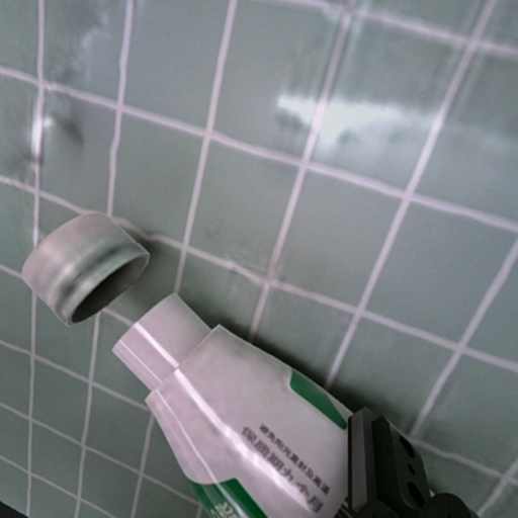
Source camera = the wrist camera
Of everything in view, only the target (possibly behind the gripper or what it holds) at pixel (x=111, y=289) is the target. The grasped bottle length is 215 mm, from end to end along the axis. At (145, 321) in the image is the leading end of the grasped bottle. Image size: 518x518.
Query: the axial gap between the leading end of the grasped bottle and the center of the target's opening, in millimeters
17 mm
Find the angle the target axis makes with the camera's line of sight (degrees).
77.0 deg
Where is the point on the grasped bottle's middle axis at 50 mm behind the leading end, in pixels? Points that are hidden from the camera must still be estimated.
(239, 417)
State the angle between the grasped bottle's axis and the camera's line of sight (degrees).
83.3 deg
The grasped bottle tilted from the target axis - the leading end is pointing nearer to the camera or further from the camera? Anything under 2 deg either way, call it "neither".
neither
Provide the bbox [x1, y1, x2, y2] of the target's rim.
[71, 256, 146, 323]
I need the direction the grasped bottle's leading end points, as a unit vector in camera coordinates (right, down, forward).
[-0.71, -0.71, 0.02]
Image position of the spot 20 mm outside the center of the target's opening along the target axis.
(150, 327)
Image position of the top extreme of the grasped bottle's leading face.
(175, 293)
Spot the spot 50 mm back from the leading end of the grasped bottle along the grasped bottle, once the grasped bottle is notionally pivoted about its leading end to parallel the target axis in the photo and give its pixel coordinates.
(241, 414)
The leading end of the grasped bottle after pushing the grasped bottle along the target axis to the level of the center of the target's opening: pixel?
(112, 289)
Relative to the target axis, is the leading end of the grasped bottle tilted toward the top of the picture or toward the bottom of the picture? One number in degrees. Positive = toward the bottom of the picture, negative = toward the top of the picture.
-1.2
